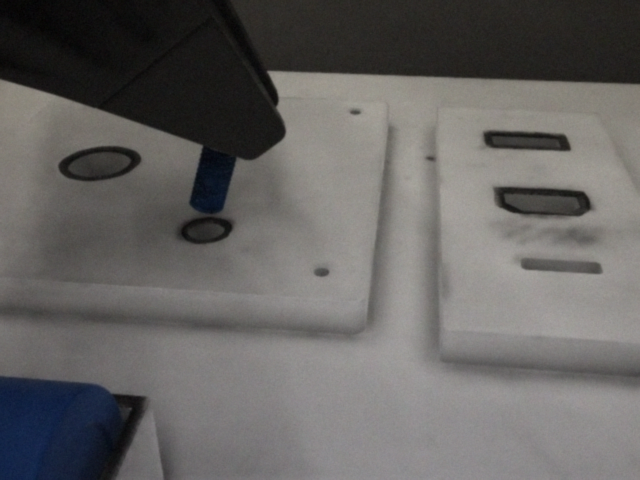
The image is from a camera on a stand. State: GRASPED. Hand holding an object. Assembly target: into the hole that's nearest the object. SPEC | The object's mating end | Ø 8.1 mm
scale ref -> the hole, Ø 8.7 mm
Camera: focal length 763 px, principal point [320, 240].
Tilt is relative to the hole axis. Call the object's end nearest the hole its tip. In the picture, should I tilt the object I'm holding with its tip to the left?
No

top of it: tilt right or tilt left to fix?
left

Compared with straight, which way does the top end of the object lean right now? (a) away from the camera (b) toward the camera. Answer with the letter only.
b

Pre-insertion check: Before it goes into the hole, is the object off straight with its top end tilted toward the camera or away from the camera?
Its top end is tilted 4° toward the camera.

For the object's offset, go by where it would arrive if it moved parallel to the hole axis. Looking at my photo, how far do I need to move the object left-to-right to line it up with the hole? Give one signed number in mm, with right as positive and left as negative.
-1 mm

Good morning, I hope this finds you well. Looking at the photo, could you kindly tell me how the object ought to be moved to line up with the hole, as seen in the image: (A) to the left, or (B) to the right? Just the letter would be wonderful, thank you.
A

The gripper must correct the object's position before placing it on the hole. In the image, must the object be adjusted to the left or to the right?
To the left

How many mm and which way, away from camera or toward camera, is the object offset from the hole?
4 mm away from the camera.

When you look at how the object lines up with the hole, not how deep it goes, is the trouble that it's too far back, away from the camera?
Yes
